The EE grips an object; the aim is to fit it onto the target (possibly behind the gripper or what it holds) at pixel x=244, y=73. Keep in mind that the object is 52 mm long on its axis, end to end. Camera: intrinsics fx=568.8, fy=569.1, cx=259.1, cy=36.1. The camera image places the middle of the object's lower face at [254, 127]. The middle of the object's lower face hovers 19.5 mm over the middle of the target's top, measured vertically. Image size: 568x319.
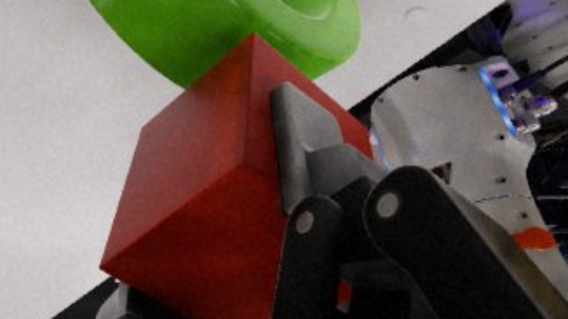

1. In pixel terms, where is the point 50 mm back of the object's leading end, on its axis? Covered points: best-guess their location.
[249, 266]
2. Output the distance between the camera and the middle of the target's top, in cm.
18.9 cm
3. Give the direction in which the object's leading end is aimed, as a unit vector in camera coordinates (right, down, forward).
[0.02, -0.53, 0.85]
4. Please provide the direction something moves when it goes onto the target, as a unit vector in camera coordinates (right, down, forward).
[-0.16, -0.78, 0.61]
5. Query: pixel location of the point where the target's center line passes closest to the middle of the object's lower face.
[254, 124]
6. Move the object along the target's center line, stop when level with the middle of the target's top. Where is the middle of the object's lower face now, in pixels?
[245, 76]
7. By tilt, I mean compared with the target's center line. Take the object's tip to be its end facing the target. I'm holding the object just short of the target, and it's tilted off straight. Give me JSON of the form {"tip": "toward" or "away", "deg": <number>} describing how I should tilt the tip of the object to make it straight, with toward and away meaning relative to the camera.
{"tip": "toward", "deg": 20.9}
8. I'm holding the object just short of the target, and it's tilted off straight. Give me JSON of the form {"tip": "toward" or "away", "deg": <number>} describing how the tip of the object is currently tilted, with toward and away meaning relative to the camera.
{"tip": "away", "deg": 20.9}
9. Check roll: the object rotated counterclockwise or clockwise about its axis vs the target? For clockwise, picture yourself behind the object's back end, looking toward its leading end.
Counterclockwise
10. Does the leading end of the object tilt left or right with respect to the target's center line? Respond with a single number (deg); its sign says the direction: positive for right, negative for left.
8.2
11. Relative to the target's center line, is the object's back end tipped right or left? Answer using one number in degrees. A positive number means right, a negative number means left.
-8.2
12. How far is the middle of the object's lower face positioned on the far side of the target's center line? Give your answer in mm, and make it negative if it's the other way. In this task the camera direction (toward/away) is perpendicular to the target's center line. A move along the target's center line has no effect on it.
2.1
